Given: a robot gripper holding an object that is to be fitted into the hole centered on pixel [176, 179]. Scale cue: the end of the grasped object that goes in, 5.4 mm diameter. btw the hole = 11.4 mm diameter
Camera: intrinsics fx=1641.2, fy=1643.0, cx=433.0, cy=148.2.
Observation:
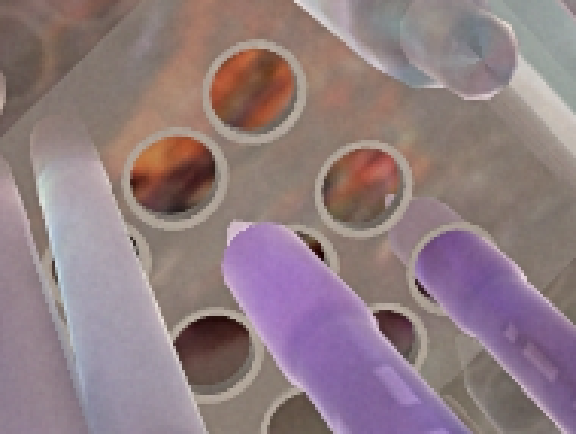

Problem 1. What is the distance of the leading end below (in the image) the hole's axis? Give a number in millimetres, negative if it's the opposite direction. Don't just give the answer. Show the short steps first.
Leading end at (234, 225), hole at (176, 179)
Gap along the axis ≈ 1.4 mm
Pushed straight in, it lands at (232, 222)
Its miss has a component of 48.7 px toward the bottom of the picture
Scale that way ≈ 7.32 px/mm
Offset = 48.7 / 7.32 = 6.7 mm
=> 6.7
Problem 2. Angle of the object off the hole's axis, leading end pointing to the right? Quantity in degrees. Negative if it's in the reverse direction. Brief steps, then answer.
Leading end at (234, 225)
50 mm back along its center line: (345, 365)
If it were straight, that would be at (338, 384)
The difference has a component of 7.8 px to the right
At about 9.52 px/mm, that's 7.8 / 9.52 = 0.8 mm
Its tail end leans asin(0.8 / 50) = 1° that way, so its leading end points to the left
=> -1
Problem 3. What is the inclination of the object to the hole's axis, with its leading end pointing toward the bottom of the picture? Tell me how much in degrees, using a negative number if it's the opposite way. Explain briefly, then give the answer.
Leading end at (234, 225)
50 mm back along its center line: (345, 365)
If it were straight, that would be at (338, 384)
The difference has a component of 17.7 px toward the top of the picture
At about 8.94 px/mm, that's 17.7 / 8.94 = 2.0 mm
Its tail end leans asin(2.0 / 50) = 2° that way, so its leading end points toward the bottom of the picture
=> 2
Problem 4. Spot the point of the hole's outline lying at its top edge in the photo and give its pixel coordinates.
(174, 135)
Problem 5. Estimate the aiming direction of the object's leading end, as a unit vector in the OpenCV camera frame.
[-0.34, -0.24, 0.91]
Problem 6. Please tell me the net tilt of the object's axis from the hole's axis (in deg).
2
